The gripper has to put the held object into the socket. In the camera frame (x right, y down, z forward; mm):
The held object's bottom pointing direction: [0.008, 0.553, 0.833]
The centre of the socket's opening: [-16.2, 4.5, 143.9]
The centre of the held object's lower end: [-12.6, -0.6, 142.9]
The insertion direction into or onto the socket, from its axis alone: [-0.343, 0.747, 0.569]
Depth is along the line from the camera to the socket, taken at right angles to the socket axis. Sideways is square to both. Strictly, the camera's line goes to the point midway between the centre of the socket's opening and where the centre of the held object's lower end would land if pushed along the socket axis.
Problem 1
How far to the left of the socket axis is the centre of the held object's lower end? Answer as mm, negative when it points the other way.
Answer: -1.4
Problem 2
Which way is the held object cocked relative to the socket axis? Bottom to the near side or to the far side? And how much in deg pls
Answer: 23° to the far side
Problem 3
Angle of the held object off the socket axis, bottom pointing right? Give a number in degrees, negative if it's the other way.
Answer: 16
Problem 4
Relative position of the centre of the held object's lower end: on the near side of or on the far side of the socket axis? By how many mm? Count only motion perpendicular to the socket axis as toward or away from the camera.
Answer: 2.5 mm to the far side
